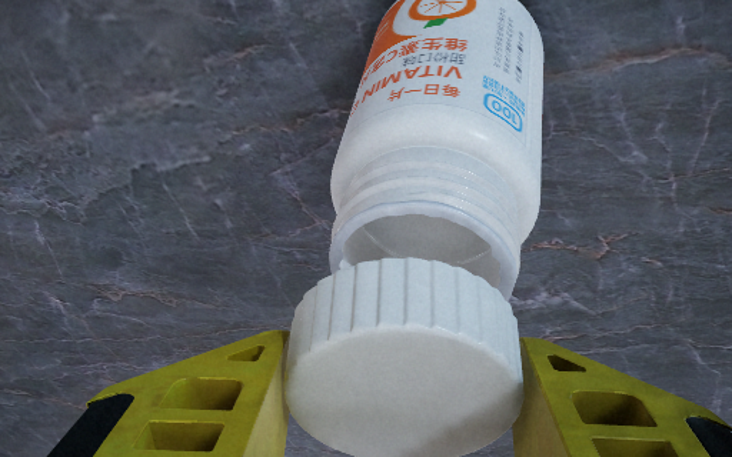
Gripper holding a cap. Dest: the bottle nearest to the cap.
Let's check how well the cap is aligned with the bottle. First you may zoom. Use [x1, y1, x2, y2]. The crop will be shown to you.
[260, 37, 680, 457]
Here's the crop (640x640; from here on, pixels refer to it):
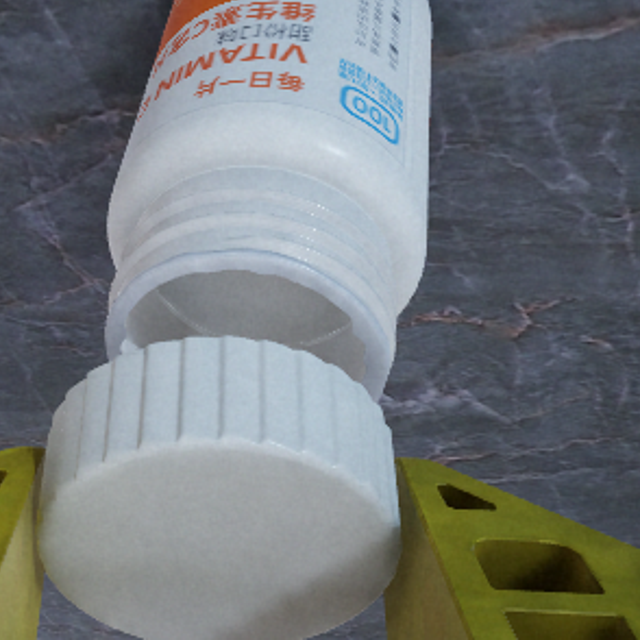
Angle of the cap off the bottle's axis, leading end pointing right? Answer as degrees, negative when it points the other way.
-7
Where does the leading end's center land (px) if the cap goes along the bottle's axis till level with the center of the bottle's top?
(230, 389)
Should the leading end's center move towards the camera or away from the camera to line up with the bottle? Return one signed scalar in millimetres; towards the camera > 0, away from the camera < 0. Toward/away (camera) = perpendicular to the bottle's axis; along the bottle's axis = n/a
5.7
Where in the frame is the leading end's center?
(219, 455)
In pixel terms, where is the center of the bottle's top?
(243, 361)
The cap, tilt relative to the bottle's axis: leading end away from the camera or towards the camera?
Away
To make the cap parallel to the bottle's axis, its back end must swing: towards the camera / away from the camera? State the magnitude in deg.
2 deg away
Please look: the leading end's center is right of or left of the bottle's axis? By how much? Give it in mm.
1.0 mm left
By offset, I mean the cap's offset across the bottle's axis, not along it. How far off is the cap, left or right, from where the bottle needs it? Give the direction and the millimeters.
1.0 mm left
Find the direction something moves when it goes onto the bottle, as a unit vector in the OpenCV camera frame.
[0.17, -0.69, 0.70]
